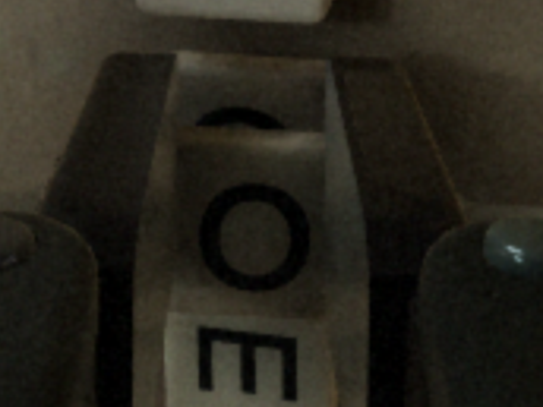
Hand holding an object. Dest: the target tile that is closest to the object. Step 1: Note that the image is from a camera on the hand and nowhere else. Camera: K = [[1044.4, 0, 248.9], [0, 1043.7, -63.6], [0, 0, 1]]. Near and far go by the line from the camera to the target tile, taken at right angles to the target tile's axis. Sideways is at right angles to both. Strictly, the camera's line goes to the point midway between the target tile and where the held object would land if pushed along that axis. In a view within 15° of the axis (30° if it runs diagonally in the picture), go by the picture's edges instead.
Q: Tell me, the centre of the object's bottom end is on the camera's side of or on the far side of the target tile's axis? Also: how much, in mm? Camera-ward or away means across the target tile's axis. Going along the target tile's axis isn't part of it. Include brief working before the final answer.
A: Leading end at (253, 214), target tile at (243, 155)
Gap along the axis ≈ 2.9 mm
Pushed straight on, it lands at (259, 200)
Its miss has a component of 32.7 px away from the camera
Scale that way ≈ 8.56 px/mm
Offset = 32.7 / 8.56 = 3.8 mm
So: far side, 3.8 mm
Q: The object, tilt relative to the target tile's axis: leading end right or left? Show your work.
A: Leading end at (253, 214)
10 mm back along its center line: (248, 268)
If it were straight, that would be at (229, 266)
The difference has a component of 17.7 px right
At about 10.91 px/mm, that's 17.7 / 10.91 = 1.6 mm
Its rear end leans asin(1.6 / 10) = 9° that way, so its leading end points left
So: left
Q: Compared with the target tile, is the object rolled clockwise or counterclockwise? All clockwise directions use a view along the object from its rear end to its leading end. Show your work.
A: Across its leading end, its midline runs from (160, 209) to (347, 219)
Matched to the target tile, that would run from (160, 213) to (347, 214)
So it's rolled about 3° clockwise
So: clockwise
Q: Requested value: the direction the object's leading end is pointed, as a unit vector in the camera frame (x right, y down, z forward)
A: [0.05, -0.24, 0.97]
